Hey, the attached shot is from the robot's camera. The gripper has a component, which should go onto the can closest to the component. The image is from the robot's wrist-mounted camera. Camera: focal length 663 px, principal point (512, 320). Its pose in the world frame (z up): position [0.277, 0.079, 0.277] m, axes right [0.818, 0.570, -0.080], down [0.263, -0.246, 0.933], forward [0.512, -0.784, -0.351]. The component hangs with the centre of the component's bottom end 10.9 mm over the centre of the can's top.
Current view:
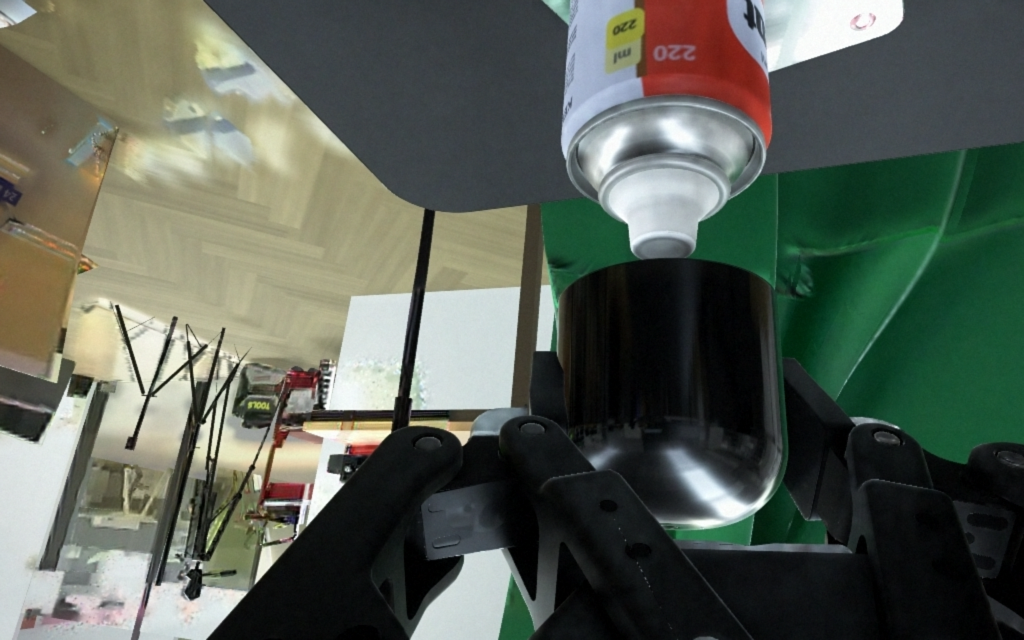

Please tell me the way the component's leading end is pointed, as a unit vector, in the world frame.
[0.01, -0.04, -1.00]
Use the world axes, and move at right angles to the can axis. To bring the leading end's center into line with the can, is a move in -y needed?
no
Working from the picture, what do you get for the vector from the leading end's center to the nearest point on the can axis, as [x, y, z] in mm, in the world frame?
[-7.7, 6.8, 0.0]
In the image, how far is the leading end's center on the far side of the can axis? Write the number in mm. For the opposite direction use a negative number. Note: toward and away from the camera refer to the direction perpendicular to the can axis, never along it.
10.3
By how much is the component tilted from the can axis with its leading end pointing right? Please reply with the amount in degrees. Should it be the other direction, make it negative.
-1
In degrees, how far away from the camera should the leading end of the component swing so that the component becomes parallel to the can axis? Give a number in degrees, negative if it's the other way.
-2
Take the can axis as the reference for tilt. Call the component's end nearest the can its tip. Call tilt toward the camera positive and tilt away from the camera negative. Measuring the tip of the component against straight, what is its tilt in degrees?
-2°
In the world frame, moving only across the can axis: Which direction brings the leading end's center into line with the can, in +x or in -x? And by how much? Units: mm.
-x, 7.7 mm
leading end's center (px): (663, 307)
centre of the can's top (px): (662, 250)
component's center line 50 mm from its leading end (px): (668, 512)
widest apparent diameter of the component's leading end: 220 px
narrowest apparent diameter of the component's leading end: 88 px
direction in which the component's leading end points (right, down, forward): [0.07, -0.92, 0.39]
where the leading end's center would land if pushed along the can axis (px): (663, 268)
